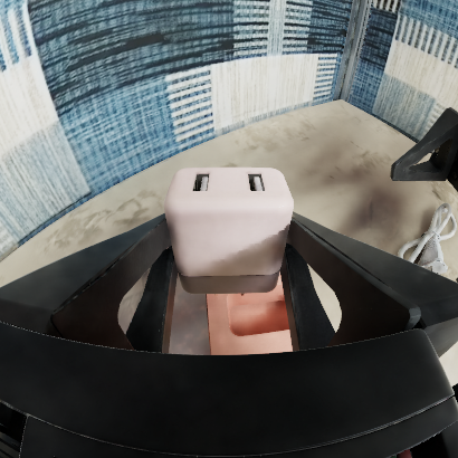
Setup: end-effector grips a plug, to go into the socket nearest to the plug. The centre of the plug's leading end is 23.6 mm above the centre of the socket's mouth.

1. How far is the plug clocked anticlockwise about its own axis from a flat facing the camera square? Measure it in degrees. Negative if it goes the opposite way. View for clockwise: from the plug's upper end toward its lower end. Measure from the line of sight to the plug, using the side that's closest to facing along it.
1

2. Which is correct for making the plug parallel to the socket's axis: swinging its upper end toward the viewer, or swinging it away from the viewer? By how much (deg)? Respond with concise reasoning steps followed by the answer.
If it were straight, the plug would be seen about 23° from end-on
It's seen about 35° from end-on
Its upper end leans 35 - 23 = 12° away from the viewer, so its lower end points toward the viewer
Answer: 12° toward

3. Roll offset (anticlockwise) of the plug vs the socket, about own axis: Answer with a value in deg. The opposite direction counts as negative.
-4

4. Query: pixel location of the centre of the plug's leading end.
[229, 292]

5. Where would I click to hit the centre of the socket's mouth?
[264, 309]

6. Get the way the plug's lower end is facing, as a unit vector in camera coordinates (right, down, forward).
[-0.06, 0.75, 0.65]

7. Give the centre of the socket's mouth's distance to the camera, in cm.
14.6 cm

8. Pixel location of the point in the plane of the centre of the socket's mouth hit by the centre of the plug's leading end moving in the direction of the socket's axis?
[230, 307]

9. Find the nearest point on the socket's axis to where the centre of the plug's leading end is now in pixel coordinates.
[269, 294]
